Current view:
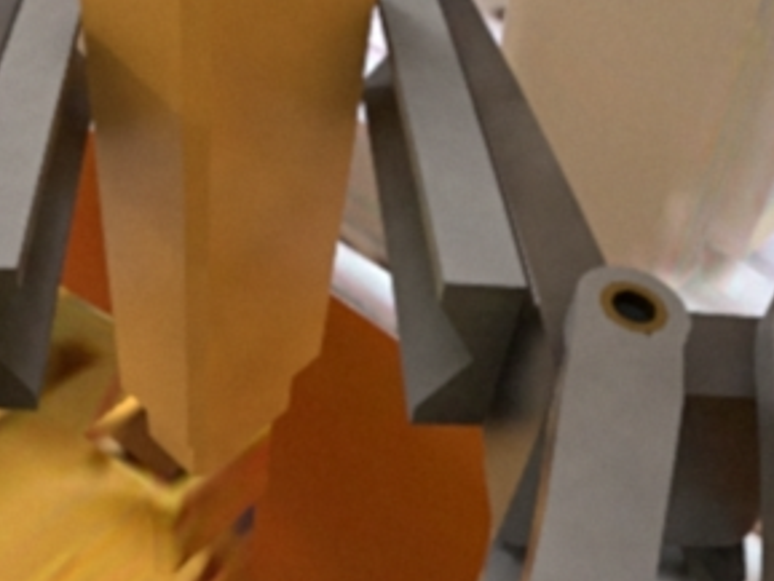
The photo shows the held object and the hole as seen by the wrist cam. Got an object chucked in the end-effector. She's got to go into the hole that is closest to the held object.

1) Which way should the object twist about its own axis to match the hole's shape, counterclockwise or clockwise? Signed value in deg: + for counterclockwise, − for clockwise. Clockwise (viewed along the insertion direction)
+5
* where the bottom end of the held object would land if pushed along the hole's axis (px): (218, 447)
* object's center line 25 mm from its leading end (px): (222, 346)
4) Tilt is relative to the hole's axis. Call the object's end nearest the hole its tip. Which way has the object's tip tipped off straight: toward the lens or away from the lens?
Away from the lens, by 13°.
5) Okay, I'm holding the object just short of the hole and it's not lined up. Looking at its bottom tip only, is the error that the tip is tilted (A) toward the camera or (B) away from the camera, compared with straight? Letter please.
B
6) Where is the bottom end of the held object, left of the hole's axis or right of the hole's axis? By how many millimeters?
right, 9 mm
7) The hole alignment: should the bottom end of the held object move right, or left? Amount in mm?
left, 9 mm
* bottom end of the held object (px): (219, 416)
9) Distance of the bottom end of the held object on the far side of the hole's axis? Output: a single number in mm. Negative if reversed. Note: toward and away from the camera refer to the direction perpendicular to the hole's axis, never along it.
-8
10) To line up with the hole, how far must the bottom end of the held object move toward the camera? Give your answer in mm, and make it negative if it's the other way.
-8
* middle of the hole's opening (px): (177, 418)
